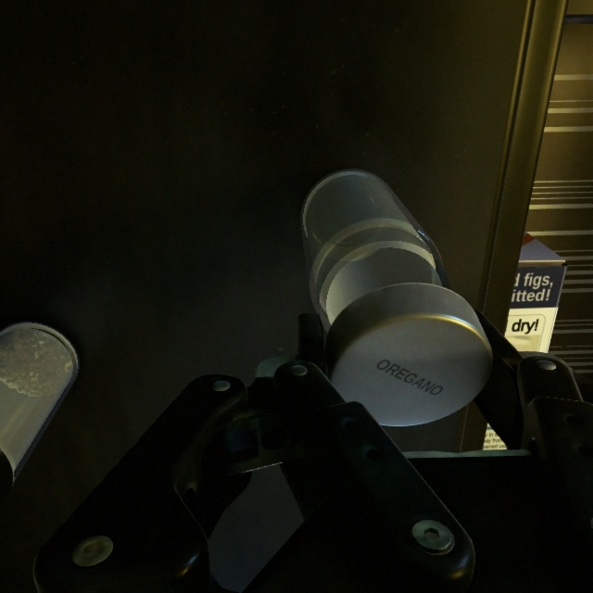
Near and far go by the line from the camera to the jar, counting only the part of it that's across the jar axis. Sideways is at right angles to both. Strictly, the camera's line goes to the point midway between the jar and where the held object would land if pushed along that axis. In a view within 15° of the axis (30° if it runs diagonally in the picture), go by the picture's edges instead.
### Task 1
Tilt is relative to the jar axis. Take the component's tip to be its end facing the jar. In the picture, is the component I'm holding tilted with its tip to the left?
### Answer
No
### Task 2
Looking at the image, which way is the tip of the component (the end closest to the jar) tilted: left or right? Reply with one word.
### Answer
right
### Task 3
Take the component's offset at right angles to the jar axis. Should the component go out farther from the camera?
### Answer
No
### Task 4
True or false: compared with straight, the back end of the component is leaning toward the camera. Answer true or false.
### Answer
false
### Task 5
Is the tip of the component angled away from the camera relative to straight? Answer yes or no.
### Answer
no
